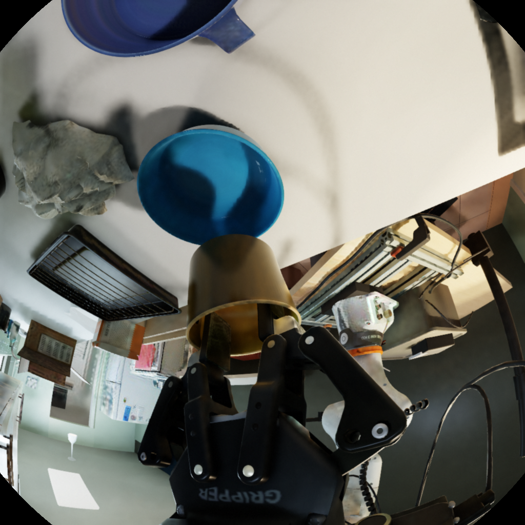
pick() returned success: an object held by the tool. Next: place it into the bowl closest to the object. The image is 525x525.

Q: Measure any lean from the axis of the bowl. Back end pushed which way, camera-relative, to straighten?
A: Away from the camera.
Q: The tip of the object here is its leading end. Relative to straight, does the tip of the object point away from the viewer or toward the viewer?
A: away
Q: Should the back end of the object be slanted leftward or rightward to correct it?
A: It should be slanted leftward.
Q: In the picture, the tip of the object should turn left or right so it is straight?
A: right
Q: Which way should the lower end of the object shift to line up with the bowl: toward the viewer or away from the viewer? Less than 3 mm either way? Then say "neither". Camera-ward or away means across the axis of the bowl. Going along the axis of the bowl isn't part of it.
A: Toward
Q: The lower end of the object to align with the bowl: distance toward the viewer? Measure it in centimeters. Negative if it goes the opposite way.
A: 2.4
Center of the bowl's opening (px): [207, 200]
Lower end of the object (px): [233, 267]
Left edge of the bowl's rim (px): [139, 190]
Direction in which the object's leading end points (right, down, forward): [-0.20, -0.72, 0.67]
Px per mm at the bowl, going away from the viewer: 1.0
